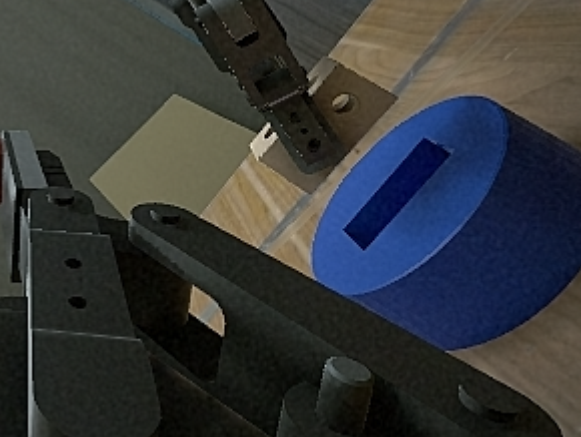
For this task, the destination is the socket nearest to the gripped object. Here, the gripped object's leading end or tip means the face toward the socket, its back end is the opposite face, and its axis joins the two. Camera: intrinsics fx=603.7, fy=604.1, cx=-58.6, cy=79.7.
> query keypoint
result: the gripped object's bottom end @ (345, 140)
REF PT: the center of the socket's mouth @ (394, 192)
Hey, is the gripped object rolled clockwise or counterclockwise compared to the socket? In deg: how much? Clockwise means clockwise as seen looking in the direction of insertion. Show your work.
Across its leading end, its midline runs from (304, 186) to (388, 92)
Matched to the socket, that would run from (305, 187) to (386, 91)
So it's rolled about 5° clockwise
Answer: clockwise, 5°

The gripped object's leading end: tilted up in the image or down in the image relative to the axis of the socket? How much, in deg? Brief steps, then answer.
Leading end at (345, 140)
10 mm back along its center line: (326, 129)
If it were straight, that would be at (326, 129)
The difference has a component of 0.0 px up in the image
At about 2.05 px/mm, that's 0.0 / 2.05 = 0.0 mm
Its back end leans asin(0.0 / 10) = 0° that way
Answer: 0°

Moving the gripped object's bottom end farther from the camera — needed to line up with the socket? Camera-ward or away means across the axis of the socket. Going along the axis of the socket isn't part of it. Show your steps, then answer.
Leading end at (345, 140), socket at (394, 192)
Gap along the axis ≈ 37.0 mm
Pushed straight in, it lands at (415, 183)
Its miss has a component of 9.9 px closer to the camera
Scale that way ≈ 1.0 px/mm
Offset = 9.9 / 1.0 = 9.9 mm
Answer: yes
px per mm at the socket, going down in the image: 2.0
